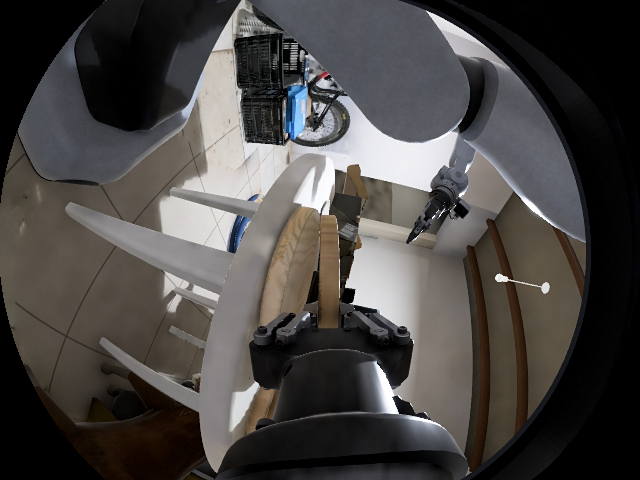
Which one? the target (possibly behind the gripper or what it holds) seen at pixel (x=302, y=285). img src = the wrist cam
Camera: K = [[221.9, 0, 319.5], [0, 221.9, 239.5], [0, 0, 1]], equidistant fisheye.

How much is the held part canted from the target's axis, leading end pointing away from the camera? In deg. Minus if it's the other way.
-3.3

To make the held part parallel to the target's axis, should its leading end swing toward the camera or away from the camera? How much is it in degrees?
3.3° away

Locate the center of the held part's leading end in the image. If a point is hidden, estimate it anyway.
(319, 290)

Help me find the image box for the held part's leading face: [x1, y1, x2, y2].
[317, 215, 320, 365]

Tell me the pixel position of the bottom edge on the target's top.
(285, 356)

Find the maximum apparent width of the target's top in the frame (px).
154

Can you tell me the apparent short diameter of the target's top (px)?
24

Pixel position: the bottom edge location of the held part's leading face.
(317, 361)

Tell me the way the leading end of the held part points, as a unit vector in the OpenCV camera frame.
[-1.00, -0.02, 0.01]

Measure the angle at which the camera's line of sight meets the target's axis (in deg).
82.0

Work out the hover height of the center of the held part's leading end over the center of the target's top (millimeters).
23

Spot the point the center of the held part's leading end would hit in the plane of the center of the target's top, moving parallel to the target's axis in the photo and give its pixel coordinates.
(303, 286)

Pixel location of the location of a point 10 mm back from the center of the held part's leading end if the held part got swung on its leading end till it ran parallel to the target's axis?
(326, 292)
